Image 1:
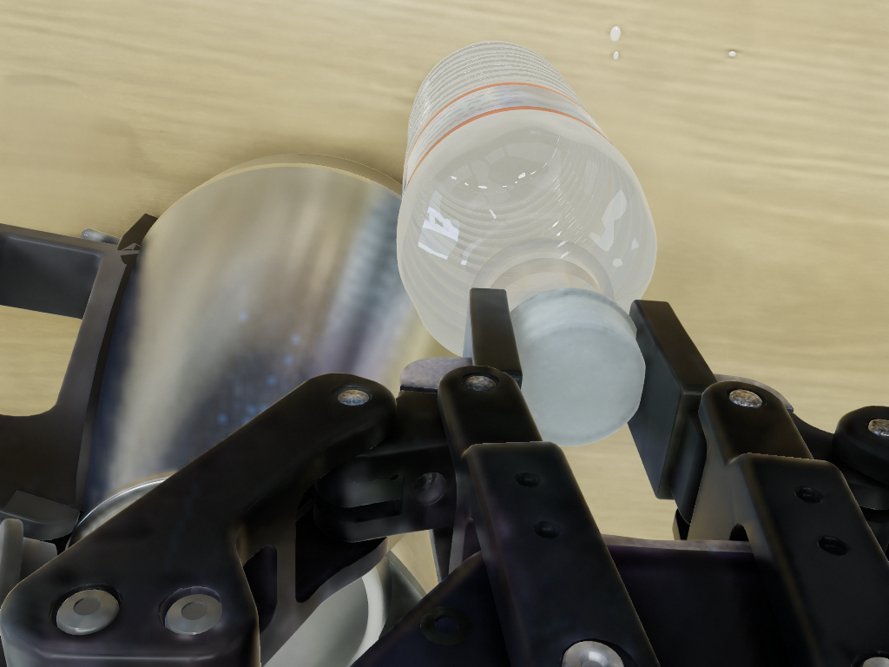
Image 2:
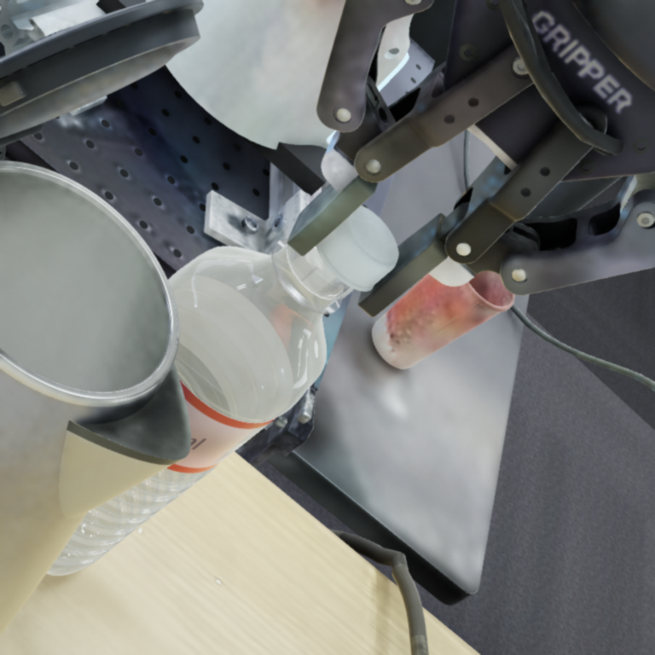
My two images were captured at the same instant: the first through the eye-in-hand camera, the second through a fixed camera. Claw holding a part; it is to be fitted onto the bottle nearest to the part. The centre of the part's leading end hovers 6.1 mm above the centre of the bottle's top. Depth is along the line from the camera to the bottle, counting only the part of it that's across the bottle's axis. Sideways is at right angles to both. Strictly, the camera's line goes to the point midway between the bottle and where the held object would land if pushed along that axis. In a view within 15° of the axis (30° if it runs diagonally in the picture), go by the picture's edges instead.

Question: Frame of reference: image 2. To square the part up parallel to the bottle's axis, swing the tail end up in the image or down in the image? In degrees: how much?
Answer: up, 1 degree
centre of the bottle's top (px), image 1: (547, 331)
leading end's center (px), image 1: (564, 356)
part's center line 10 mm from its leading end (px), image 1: (572, 381)
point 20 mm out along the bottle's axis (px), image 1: (560, 381)
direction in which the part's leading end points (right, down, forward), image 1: [-0.02, -0.44, 0.90]
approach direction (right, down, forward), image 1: [-0.01, -0.44, 0.90]
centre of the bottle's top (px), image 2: (329, 256)
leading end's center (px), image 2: (346, 255)
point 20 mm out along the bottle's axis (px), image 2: (368, 222)
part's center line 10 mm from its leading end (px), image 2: (366, 238)
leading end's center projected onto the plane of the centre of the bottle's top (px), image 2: (334, 265)
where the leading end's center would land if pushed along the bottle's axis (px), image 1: (560, 342)
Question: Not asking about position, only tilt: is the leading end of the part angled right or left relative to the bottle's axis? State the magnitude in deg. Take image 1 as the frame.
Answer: 0 degrees
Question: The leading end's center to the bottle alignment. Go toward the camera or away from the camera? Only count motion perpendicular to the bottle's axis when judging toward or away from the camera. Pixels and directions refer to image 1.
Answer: toward
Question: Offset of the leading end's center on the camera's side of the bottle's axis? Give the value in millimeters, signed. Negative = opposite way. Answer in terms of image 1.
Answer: -3.0
